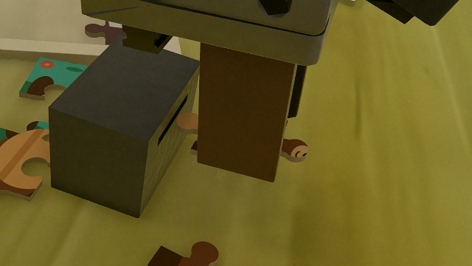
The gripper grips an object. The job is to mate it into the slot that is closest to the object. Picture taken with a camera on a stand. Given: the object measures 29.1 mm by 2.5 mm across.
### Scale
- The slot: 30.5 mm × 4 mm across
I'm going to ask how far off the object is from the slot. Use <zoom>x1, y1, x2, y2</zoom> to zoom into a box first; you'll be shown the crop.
<zoom>130, 0, 360, 230</zoom>
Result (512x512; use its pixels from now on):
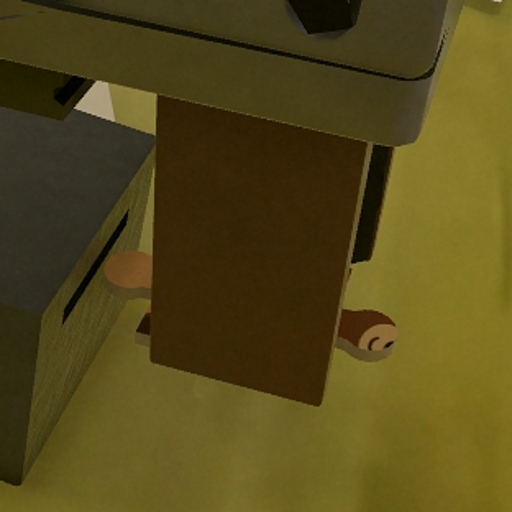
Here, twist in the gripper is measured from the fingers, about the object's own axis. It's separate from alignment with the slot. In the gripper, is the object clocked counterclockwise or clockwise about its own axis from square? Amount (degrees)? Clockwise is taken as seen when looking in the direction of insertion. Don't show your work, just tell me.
1.3° counterclockwise
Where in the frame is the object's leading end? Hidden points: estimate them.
(105, 268)
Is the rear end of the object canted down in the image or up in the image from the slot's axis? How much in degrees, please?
4.4° up
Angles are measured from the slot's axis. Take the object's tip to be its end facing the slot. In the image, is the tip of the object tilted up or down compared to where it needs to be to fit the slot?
down
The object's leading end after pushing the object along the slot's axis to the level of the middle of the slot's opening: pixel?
(97, 265)
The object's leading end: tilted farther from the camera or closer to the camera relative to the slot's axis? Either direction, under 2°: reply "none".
Farther
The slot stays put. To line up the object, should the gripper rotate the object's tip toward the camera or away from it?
Rotate the tip 4.1° toward the camera.
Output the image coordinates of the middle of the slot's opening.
(97, 264)
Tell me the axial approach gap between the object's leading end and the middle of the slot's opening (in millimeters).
1.5
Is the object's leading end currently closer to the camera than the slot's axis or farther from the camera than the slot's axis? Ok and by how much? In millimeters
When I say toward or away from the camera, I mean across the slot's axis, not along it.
0.4 mm farther
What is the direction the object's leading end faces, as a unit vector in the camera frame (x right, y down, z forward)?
[-0.96, -0.24, 0.16]
